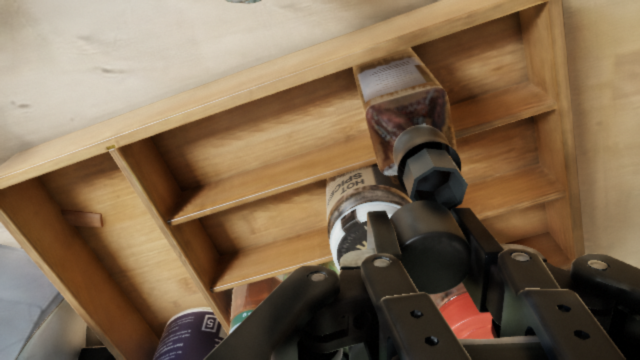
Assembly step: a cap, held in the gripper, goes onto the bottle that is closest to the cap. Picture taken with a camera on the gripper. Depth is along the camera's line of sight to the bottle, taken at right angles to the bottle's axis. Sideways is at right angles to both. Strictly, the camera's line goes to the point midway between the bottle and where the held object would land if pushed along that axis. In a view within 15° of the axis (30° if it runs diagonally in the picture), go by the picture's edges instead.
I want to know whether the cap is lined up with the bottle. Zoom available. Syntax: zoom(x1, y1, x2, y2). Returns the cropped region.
zoom(310, 140, 500, 330)
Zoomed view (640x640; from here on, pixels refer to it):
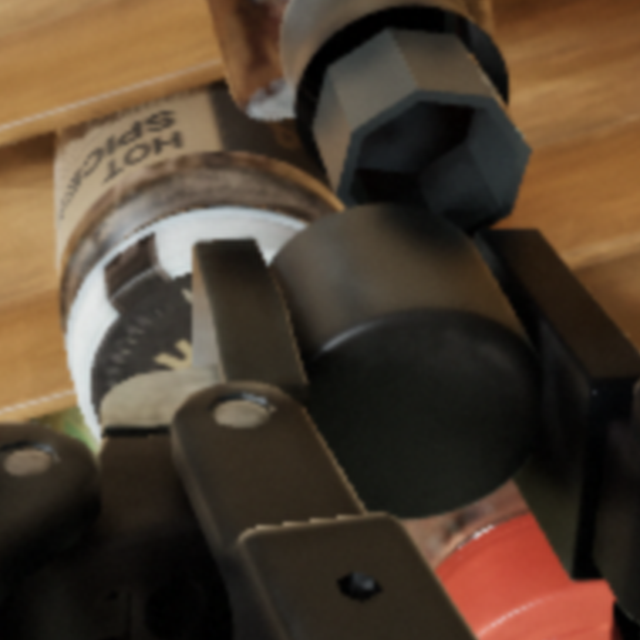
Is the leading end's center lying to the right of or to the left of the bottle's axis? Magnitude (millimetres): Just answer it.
left, 11.5 mm
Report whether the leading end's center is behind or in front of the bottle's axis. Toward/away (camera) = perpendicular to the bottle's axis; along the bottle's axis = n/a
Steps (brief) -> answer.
Leading end at [370, 302], bottle at [433, 173]
Gap along the axis ≈ 7.3 mm
Pushed straight on, it lands at [358, 266]
Its miss has a component of 60.2 px away from the viewer
Scale that way ≈ 7.37 px/mm
Offset = 60.2 / 7.37 = 8.2 mm
Answer: behind
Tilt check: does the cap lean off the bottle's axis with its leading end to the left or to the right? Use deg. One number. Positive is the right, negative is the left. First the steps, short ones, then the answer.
Leading end at [370, 302]
20 mm back along its center line: [414, 420]
If it were straight, that would be at [411, 419]
The difference has a component of 2.1 px to the right
At about 10.22 px/mm, that's 2.1 / 10.22 = 0.2 mm
Its rear end leans asin(0.2 / 20) = 1° that way, so its leading end points to the left
Answer: -1
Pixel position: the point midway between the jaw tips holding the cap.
[360, 312]
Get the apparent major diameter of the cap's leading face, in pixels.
238 px
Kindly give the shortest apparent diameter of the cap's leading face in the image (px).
188 px
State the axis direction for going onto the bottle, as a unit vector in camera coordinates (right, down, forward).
[-0.01, -0.48, 0.88]
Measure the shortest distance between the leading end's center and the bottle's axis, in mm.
14.1 mm
